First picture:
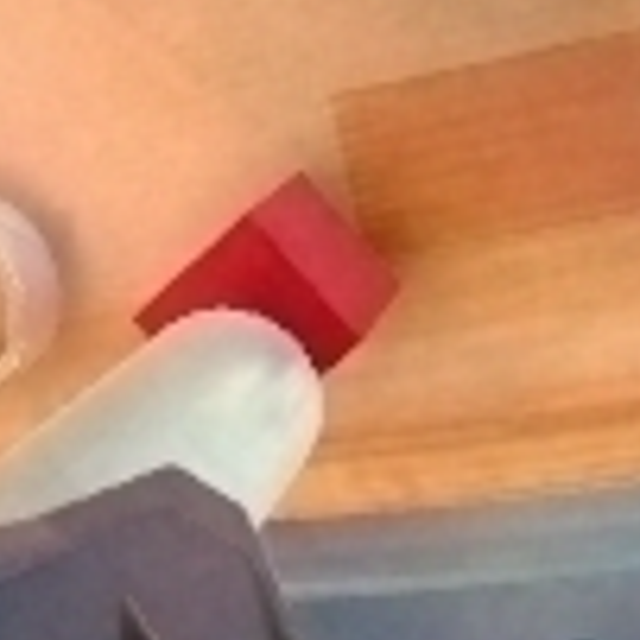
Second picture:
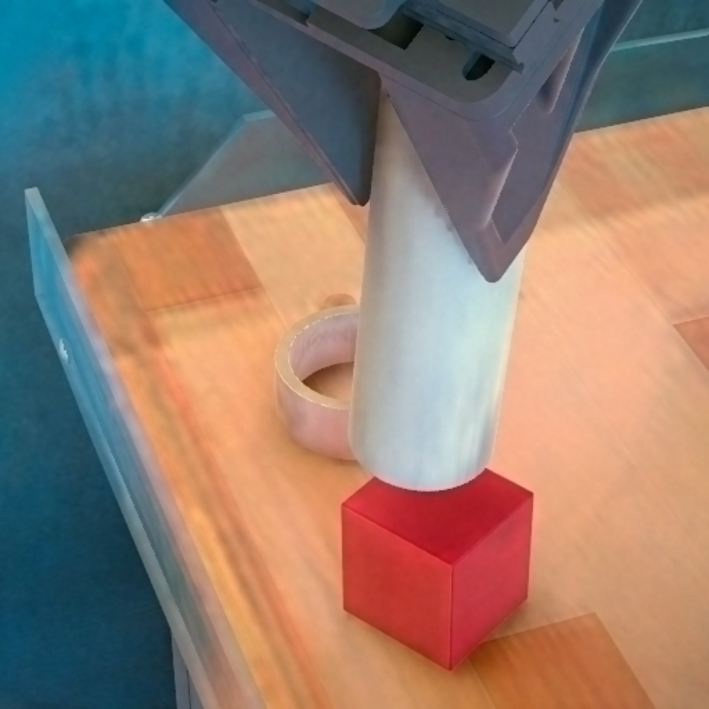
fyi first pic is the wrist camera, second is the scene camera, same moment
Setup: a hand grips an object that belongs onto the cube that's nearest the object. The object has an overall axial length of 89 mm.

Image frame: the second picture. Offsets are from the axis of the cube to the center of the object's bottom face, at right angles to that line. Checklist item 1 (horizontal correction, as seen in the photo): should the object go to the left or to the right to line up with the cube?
Right
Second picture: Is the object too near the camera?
Yes
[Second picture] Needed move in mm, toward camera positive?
-5 mm
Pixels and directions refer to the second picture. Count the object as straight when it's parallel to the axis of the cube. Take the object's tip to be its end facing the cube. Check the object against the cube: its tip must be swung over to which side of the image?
Right
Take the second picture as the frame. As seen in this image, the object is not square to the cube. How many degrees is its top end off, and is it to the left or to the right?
4 degrees, to the right
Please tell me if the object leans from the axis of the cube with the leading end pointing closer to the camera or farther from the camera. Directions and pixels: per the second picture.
farther
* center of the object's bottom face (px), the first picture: (229, 400)
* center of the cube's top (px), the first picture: (243, 330)
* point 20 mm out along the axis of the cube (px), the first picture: (200, 371)
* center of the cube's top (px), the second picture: (437, 497)
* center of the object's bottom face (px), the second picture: (420, 441)
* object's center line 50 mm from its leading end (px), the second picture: (445, 242)
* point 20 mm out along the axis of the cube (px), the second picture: (440, 422)
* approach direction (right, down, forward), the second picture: [0.00, 0.78, 0.62]
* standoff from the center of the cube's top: 19 mm
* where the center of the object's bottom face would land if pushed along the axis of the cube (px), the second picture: (418, 513)
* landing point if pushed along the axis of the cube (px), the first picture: (268, 359)
